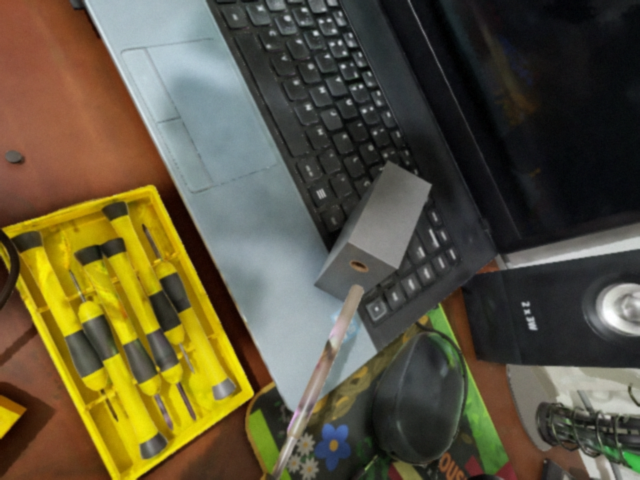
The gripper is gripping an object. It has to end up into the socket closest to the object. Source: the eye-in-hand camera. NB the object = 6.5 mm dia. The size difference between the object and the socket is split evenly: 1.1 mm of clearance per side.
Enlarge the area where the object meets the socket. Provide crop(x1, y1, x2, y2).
crop(310, 240, 410, 340)
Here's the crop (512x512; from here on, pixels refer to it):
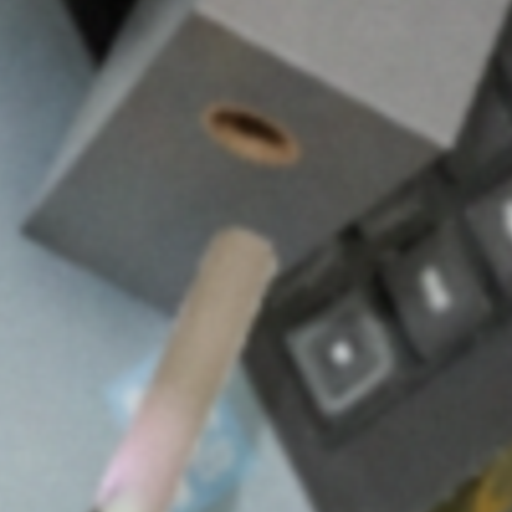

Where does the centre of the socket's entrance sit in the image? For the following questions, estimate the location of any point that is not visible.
(250, 135)

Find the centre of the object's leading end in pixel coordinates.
(248, 242)

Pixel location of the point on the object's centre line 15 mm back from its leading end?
(189, 376)

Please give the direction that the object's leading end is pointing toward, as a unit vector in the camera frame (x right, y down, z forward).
[0.42, -0.78, 0.46]

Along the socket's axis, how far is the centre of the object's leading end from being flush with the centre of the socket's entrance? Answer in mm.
11.4 mm

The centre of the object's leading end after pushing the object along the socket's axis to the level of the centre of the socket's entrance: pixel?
(292, 145)

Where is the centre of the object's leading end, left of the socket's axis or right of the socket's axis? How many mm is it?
4.2 mm right

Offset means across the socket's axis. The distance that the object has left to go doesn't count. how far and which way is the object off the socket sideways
4.2 mm right

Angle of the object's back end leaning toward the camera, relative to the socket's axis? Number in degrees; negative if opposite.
+1

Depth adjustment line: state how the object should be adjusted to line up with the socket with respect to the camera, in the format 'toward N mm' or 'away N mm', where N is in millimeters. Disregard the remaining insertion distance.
away 1.8 mm

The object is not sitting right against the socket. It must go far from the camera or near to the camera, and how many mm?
Far from the camera, by 1.8 mm.

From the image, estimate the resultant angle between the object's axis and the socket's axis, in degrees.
1
